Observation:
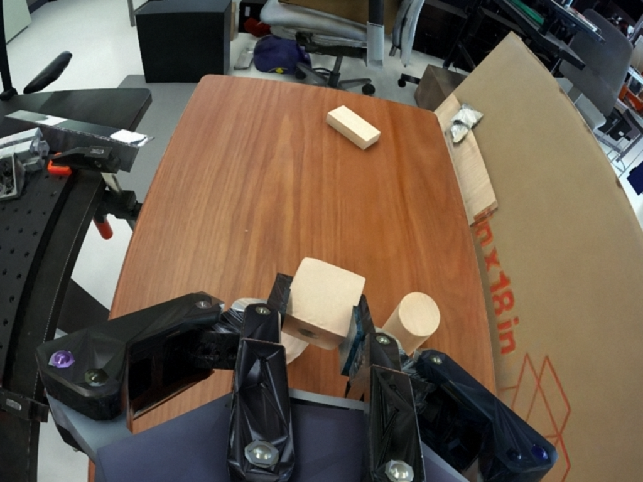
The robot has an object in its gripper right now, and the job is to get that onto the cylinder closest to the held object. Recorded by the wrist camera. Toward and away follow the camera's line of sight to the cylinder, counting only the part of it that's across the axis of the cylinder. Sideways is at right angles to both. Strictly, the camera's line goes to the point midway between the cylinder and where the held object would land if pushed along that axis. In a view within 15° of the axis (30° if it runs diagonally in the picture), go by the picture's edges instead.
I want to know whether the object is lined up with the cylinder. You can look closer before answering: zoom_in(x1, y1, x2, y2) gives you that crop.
zoom_in(220, 230, 370, 380)
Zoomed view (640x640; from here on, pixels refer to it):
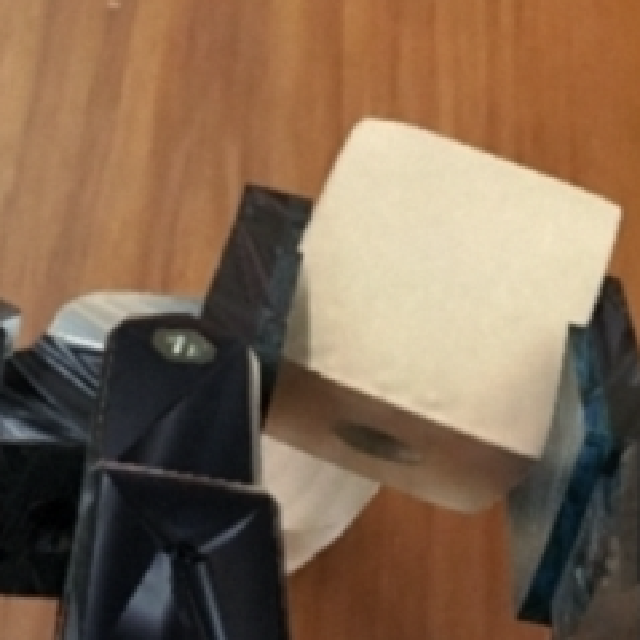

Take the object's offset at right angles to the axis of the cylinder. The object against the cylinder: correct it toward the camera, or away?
toward the camera

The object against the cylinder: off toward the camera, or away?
away

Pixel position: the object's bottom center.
(398, 362)

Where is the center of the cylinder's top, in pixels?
(292, 429)

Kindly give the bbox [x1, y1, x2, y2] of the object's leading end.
[234, 209, 550, 521]

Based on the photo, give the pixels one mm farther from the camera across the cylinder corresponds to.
6.9

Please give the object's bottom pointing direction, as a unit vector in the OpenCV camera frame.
[-0.20, 0.49, 0.85]

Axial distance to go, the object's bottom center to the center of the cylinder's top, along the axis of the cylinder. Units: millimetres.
Hard to tell from nearly end-on: about 29 to 50 mm. A look from the side would help.

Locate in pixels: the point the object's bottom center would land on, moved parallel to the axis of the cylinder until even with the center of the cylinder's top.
(358, 430)

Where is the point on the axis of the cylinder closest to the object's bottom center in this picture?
(319, 360)
